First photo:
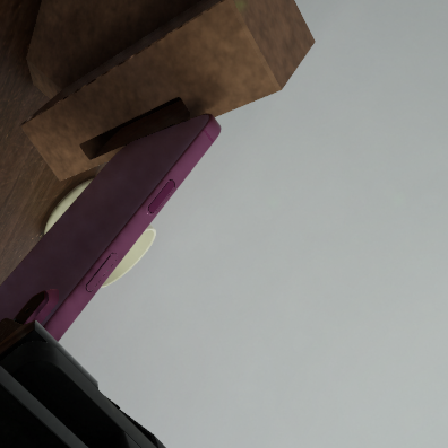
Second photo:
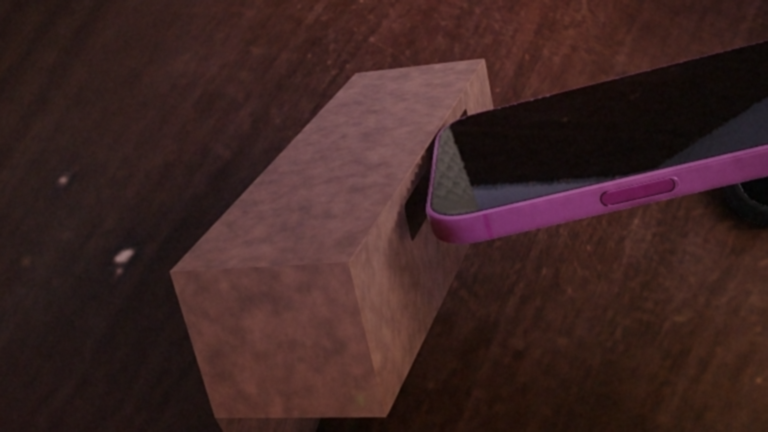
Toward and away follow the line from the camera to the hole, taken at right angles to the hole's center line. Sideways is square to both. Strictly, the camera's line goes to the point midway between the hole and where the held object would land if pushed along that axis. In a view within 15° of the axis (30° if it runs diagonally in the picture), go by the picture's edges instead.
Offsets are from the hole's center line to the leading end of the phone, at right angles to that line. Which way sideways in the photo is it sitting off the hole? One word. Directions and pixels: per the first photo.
right
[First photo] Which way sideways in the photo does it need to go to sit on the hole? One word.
left
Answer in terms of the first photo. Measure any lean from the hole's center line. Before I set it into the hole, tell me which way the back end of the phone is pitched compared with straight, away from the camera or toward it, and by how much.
Away from the camera by 12°
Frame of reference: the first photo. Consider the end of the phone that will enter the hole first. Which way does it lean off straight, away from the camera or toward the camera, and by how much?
Toward the camera, 12°
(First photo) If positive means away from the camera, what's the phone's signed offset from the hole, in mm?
-23.3 mm
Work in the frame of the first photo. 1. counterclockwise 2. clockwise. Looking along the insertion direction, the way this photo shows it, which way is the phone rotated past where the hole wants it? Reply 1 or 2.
1
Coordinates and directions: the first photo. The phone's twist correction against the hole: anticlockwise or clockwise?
The twist correction is clockwise.
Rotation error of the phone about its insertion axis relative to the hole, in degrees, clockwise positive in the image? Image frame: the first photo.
-2
